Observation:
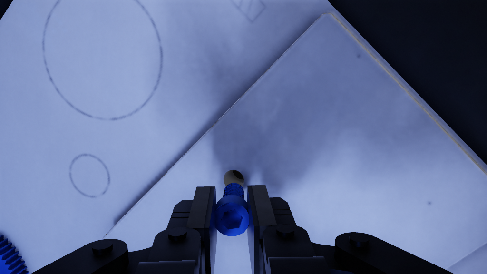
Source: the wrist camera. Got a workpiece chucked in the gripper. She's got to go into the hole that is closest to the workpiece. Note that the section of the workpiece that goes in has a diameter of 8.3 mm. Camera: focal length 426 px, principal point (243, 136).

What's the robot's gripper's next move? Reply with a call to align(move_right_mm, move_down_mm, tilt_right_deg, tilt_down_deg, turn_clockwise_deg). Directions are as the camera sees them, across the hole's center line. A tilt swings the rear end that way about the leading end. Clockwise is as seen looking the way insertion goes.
align(-1.8, -2.9, -14, 1, 0)
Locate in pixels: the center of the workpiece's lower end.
(233, 191)
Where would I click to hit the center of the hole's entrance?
(233, 180)
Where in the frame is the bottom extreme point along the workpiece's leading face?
(233, 201)
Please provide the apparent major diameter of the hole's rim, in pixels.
21 px
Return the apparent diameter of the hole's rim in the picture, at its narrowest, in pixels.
19 px
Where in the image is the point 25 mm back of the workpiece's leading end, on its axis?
(231, 216)
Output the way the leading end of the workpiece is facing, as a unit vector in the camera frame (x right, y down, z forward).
[0.01, -0.22, 0.97]
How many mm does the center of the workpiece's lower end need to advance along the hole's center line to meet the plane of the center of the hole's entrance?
6.1 mm
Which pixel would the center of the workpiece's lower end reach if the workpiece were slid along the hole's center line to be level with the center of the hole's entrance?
(237, 186)
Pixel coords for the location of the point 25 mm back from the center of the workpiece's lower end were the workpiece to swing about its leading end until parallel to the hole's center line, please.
(214, 216)
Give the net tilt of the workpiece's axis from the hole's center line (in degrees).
14 degrees
